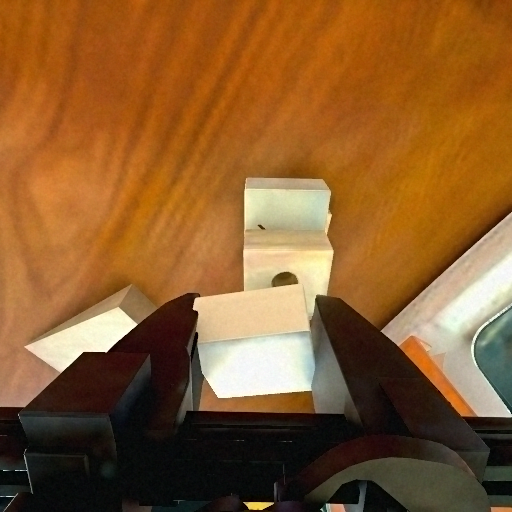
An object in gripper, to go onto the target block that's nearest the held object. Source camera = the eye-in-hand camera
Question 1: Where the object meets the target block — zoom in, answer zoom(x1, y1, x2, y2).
zoom(80, 130, 370, 420)
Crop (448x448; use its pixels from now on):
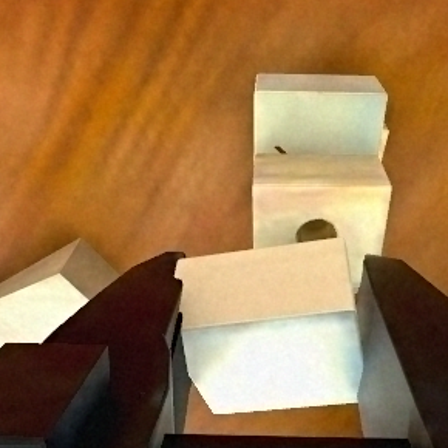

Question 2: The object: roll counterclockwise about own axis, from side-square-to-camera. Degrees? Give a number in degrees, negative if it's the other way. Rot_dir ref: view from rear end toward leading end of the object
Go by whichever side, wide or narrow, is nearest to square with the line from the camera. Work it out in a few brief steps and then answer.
Across its leading end, its midline runs from (201, 306) to (353, 287)
Square to the camera, that would run from (197, 296) to (352, 298)
So it's rolled about 12° counterclockwise
Answer: +12

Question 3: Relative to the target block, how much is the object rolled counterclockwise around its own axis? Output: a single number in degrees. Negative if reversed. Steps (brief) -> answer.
Across its leading end, its midline runs from (201, 306) to (353, 287)
Matched to the target block, that would run from (197, 295) to (352, 298)
So it's rolled about 12° counterclockwise
Answer: +12

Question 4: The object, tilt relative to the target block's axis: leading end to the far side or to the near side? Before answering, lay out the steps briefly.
If it were straight, the object would be seen about 43° from end-on
It's seen about 53° from end-on
Its rear end leans 53 - 43 = 10° to the far side, so its leading end points to the near side
Answer: near side
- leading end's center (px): (275, 297)
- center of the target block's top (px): (318, 239)
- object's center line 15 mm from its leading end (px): (274, 368)
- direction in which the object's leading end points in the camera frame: [0.01, -0.65, 0.76]
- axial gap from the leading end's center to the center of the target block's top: 18.2 mm
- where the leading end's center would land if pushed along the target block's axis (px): (275, 242)
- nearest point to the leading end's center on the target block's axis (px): (326, 294)
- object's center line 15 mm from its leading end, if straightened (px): (275, 359)
